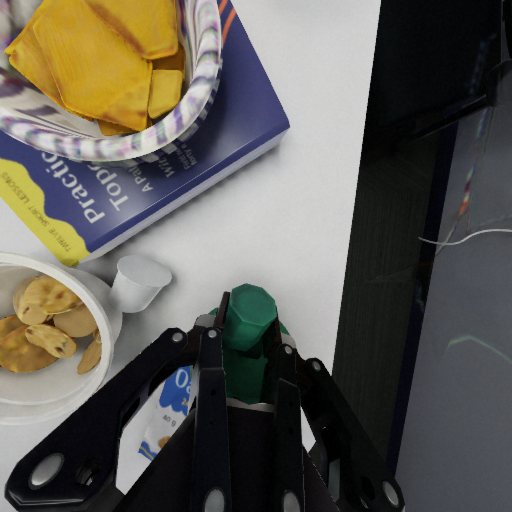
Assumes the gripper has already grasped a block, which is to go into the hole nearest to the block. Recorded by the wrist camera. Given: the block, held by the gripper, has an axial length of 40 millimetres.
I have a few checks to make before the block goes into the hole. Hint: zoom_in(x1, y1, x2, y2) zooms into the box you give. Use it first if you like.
zoom_in(180, 280, 290, 390)
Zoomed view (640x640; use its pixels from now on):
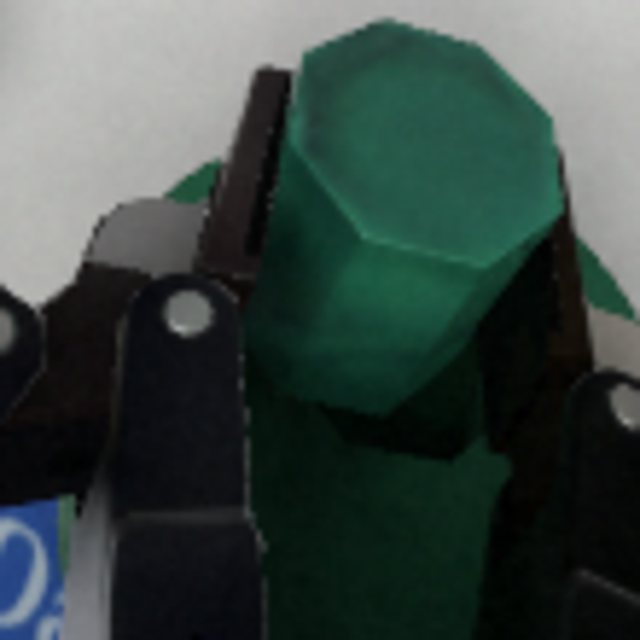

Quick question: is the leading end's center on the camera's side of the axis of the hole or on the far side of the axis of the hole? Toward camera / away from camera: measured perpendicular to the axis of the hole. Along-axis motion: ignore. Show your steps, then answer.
Leading end at (345, 284), hole at (400, 337)
Gap along the axis ≈ 10.4 mm
Pushed straight in, it lands at (328, 329)
Its miss has a component of 21.7 px towards the camera
Scale that way ≈ 5.28 px/mm
Offset = 21.7 / 5.28 = 4.1 mm
Answer: camera's side

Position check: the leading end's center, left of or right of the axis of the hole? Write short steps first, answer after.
Leading end at (345, 284), hole at (400, 337)
Gap along the axis ≈ 10.4 mm
Pushed straight in, it lands at (328, 329)
Its miss has a component of 69.6 px left
Scale that way ≈ 6.22 px/mm
Offset = 69.6 / 6.22 = 11.2 mm
Answer: left

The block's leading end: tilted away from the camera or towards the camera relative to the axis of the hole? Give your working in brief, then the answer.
Leading end at (345, 284)
30 mm back along its center line: (406, 167)
If it were straight, that would be at (398, 140)
The difference has a component of 19.4 px towards the camera
At about 4.81 px/mm, that's 19.4 / 4.81 = 4.0 mm
Its rear end leans asin(4.0 / 30) = 8° that way, so its leading end points away from the camera
Answer: away

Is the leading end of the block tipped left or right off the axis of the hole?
left

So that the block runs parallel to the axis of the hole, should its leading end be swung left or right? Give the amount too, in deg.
right, 5°
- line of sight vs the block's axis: 34°
